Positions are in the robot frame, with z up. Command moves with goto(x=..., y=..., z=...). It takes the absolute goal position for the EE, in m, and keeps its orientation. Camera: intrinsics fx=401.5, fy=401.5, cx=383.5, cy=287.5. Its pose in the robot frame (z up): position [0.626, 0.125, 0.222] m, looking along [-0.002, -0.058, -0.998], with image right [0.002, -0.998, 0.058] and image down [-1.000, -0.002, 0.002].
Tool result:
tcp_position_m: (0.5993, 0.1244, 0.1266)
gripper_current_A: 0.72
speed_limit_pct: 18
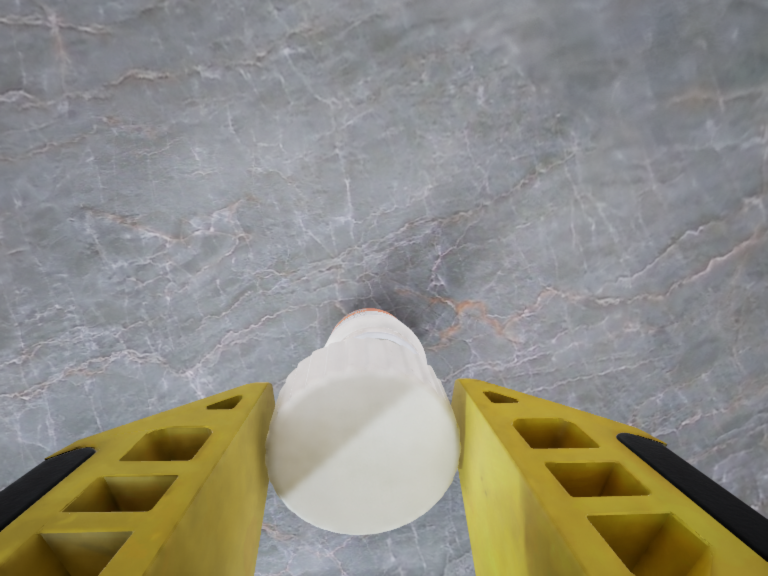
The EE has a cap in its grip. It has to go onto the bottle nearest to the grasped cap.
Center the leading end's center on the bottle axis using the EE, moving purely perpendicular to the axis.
goto(x=0.5976, y=0.1194, z=0.1266)

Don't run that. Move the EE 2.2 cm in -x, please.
goto(x=0.5773, y=0.1244, z=0.1266)

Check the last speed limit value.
18%
